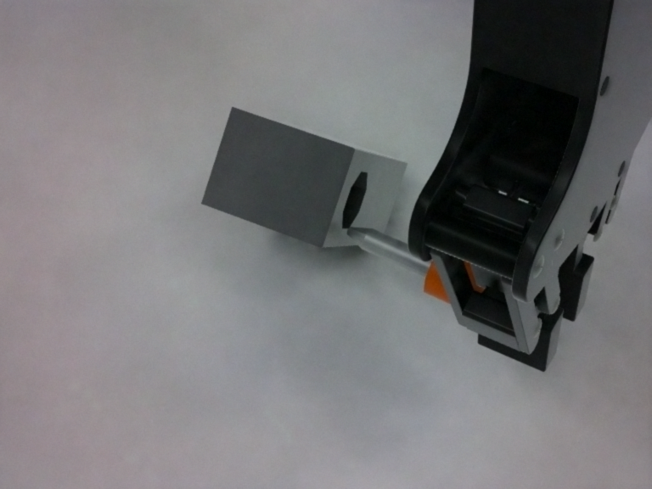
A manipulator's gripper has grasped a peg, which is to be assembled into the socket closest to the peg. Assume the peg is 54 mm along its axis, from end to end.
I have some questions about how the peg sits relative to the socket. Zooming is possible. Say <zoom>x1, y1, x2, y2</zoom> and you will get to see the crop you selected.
<zoom>270, 80, 570, 380</zoom>
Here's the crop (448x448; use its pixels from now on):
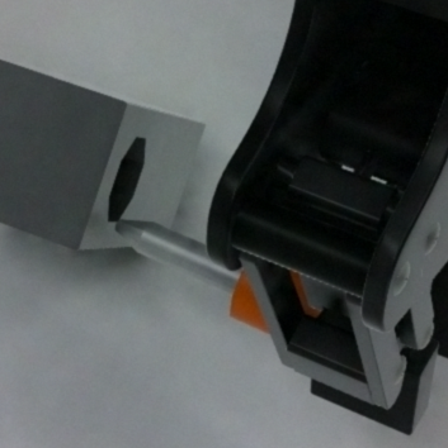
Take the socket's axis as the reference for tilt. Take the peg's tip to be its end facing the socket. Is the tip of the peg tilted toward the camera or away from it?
away
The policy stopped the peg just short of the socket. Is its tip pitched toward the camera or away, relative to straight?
Its tip is pitched away from the camera.
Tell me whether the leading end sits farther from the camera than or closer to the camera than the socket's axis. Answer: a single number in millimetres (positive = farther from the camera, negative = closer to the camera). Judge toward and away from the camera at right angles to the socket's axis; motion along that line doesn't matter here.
-4
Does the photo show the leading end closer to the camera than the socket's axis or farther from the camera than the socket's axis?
Closer
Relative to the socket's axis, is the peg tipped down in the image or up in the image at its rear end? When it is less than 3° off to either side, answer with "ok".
Down
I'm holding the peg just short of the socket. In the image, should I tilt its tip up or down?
Down
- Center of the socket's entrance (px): [127, 180]
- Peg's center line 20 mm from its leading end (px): [215, 268]
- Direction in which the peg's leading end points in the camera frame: [-0.86, -0.39, 0.32]
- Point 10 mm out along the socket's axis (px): [177, 197]
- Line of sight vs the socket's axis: 75.3°
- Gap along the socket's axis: 2 mm
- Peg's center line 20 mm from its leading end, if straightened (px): [220, 261]
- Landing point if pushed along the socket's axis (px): [105, 220]
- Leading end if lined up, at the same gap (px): [137, 183]
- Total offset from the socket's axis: 9 mm
